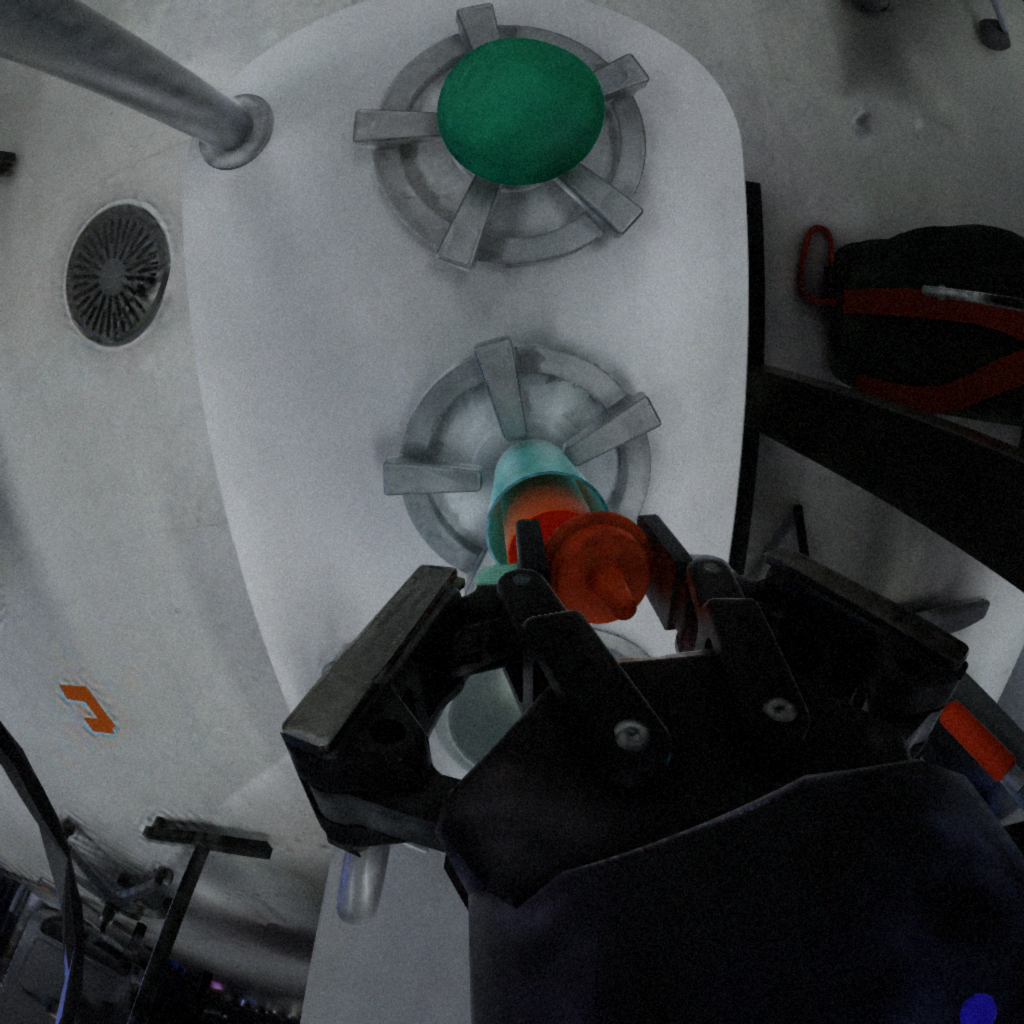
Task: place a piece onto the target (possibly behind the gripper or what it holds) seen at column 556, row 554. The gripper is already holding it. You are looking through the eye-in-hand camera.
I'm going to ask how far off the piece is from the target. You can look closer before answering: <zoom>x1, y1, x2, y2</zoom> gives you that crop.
<zoom>410, 340, 720, 650</zoom>
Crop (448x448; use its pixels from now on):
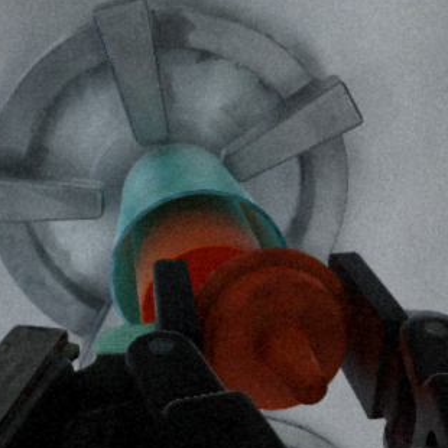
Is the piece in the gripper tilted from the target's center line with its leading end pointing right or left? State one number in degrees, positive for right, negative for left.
-6
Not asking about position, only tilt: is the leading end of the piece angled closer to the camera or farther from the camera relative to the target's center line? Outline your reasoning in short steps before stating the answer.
If it were straight, the piece would be seen about 31° from end-on
It's seen about 26° from end-on
Its tail end leans 31 - 26 = 5° closer to the camera, so its leading end points farther from the camera
=> farther
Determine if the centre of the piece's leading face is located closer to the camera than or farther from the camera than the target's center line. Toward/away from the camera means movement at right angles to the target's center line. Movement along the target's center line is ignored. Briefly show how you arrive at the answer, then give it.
Leading end at (268, 328), target at (211, 309)
Gap along the axis ≈ 27.3 mm
Pushed straight on, it lands at (246, 274)
Its miss has a component of 22.5 px closer to the camera
Scale that way ≈ 3.64 px/mm
Offset = 22.5 / 3.64 = 6.2 mm
=> closer
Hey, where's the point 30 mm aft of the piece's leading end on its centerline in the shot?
(312, 390)
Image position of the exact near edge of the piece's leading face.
(243, 252)
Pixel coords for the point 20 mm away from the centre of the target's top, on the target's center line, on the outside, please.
(222, 350)
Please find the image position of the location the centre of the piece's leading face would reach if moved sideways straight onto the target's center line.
(227, 368)
